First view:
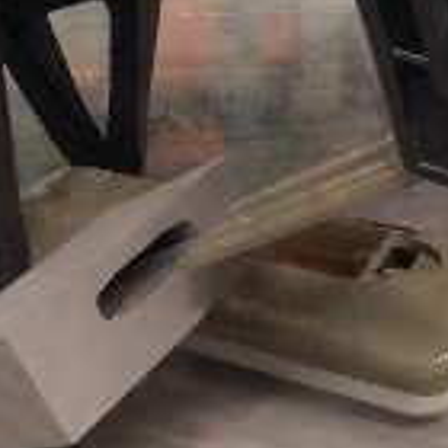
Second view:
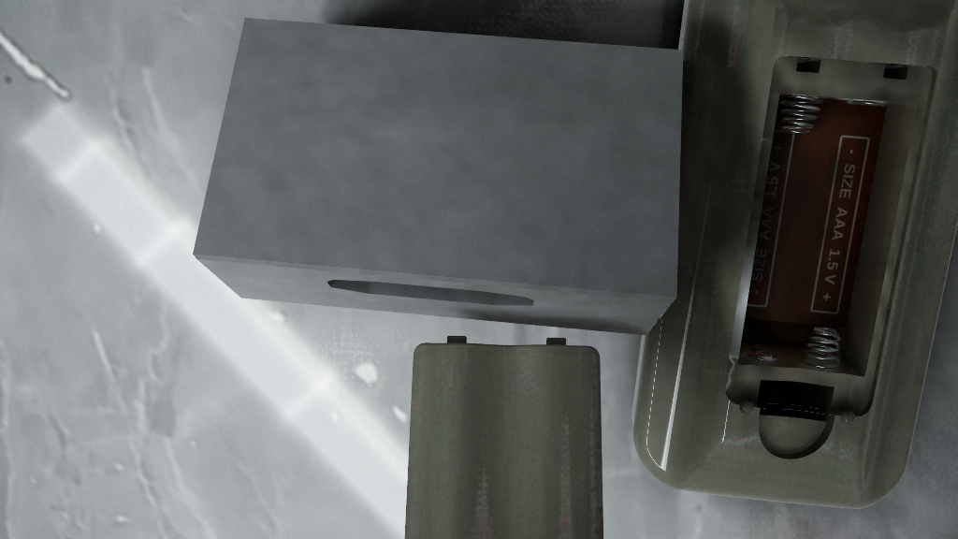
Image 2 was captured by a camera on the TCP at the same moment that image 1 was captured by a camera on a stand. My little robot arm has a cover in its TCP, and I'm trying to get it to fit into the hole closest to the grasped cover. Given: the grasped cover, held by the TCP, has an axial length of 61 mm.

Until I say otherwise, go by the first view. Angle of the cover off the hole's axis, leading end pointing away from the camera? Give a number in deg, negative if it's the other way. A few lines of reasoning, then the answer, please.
If it were straight, the cover would be seen about 49° from end-on
It's seen about 53° from end-on
Its rear end leans 53 - 49 = 4° further from the camera, so its leading end points nearer to the camera
Final answer: -4
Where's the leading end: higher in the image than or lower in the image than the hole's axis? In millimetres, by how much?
Higher, 1.4 mm
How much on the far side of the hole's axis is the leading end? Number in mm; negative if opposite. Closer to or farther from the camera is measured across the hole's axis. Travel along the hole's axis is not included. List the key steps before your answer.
The first view: leading end at (207, 236), hole at (150, 267)
The second view: leading end at (506, 335), hole at (430, 293)
Let g be the gap along the axis, d the offset away from the first view's camera, and s the offset downward in the first view
s ≈ -1.4 mm
In the first view it looks 10.7 mm out along the axis: 0.7 g + 0.71 d = 10.7
In the second view it looks 10.7 mm across the axis (right is positive): 0.99 d - 0.15 s = 10.7
Solving: g = 4.5 mm, d = 10.6 mm
Final answer: 10.6
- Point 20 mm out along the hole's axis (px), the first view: (239, 233)
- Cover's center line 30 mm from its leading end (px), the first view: (357, 176)
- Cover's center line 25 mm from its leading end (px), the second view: (503, 533)
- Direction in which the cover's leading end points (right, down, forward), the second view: [0.02, -0.96, 0.28]
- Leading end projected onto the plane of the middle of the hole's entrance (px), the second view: (509, 303)
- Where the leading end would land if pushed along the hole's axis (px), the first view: (189, 244)
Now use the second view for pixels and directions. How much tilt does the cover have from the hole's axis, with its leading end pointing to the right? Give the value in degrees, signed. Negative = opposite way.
-4
